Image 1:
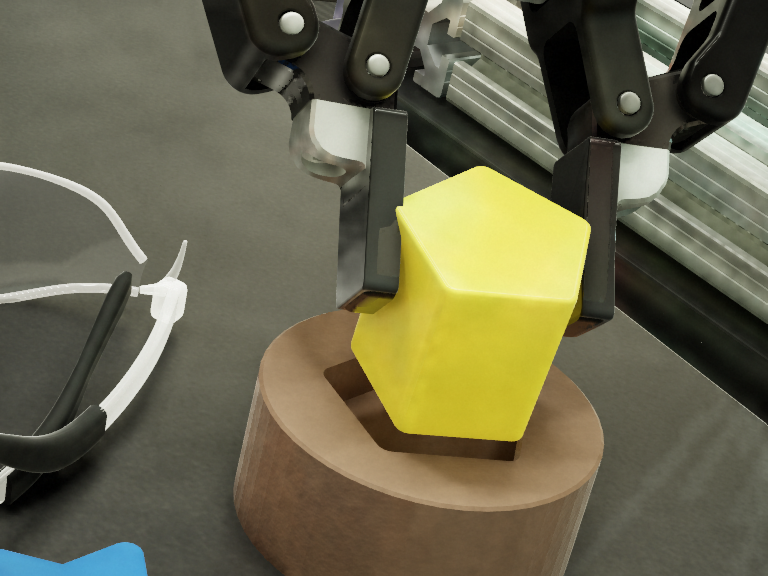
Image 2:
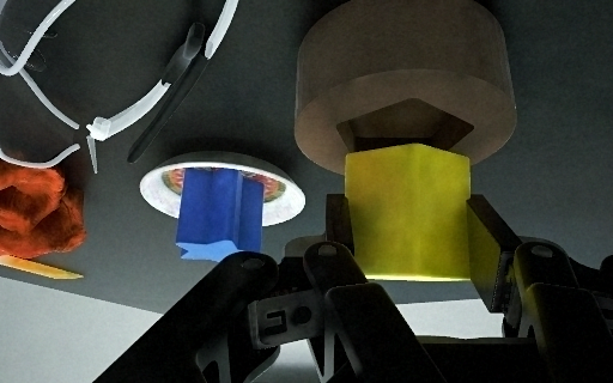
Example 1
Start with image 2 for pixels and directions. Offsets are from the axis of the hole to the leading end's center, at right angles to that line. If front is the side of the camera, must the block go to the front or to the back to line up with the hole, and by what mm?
To the front, 2 mm.
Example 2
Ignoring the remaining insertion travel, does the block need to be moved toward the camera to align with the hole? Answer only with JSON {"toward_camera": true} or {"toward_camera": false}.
{"toward_camera": true}
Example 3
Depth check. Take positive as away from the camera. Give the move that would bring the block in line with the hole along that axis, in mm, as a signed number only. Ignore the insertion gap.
-2
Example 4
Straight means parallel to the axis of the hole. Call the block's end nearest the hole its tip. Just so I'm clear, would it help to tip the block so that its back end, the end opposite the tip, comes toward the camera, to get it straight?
Yes
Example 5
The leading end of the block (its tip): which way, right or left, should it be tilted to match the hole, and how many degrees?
Left, 3°
